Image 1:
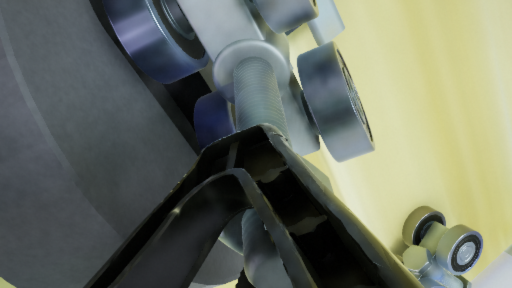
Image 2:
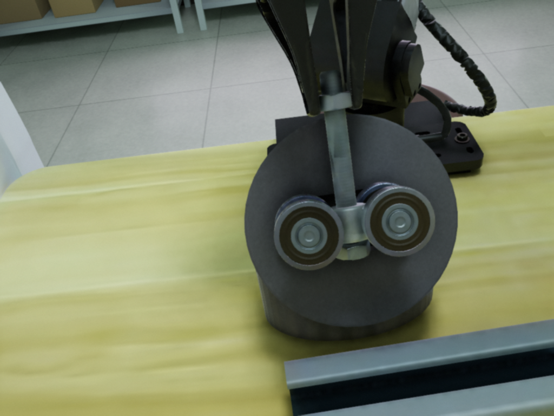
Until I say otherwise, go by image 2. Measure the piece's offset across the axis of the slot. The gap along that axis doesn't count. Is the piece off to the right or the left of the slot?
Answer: It's off to the left.
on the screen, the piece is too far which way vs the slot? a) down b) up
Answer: b
